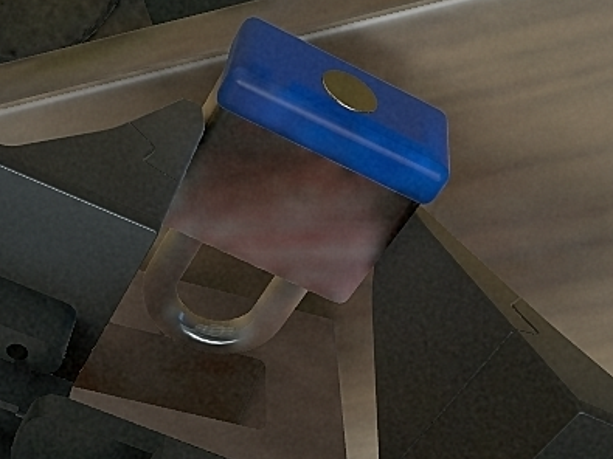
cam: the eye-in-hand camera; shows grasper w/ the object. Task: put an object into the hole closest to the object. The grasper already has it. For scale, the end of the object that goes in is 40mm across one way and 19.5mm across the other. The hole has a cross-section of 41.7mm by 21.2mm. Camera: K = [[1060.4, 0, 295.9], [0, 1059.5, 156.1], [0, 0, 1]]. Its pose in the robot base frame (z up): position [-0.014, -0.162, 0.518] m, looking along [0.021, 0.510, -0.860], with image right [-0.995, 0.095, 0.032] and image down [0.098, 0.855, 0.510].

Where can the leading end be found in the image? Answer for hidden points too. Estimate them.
(185,341)
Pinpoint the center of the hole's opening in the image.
(170,371)
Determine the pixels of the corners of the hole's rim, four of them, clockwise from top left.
(78,314), (265,360), (266,431), (63,384)
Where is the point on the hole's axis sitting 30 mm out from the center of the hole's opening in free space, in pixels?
(213,260)
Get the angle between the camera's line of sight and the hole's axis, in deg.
49 deg
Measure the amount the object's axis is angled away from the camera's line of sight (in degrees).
46 deg
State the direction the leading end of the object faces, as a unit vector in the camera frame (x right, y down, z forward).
[-0.46, 0.71, 0.54]
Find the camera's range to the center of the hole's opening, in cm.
22.6 cm
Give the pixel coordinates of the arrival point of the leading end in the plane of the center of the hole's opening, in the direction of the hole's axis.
(179,358)
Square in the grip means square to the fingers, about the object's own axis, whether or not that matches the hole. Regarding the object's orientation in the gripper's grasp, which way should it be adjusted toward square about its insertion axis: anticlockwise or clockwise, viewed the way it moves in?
Anticlockwise
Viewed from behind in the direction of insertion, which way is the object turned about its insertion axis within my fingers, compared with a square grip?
Clockwise
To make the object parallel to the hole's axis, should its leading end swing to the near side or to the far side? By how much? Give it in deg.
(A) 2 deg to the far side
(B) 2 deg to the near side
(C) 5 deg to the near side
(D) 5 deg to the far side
C
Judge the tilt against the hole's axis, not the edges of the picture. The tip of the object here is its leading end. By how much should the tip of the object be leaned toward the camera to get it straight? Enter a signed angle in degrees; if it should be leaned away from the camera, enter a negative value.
5°
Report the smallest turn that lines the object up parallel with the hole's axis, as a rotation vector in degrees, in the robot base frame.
[6, -3, 8]
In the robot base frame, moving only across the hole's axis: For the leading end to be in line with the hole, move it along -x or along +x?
+x
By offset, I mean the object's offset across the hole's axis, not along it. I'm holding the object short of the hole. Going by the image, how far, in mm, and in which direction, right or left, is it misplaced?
0.7 mm, right
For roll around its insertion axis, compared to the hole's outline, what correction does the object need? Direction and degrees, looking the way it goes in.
Counterclockwise 5°
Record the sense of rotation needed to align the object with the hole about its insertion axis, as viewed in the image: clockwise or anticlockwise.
anticlockwise
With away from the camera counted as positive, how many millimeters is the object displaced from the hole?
4.9 mm
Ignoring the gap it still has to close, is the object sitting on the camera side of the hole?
No
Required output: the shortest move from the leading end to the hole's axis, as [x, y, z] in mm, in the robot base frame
[1.4, -0.7, 4.7]
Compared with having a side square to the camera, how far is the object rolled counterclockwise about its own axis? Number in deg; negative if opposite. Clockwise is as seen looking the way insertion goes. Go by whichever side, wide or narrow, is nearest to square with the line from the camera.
14
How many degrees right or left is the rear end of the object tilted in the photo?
9° right.
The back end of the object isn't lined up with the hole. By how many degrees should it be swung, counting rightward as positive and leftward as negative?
-9°
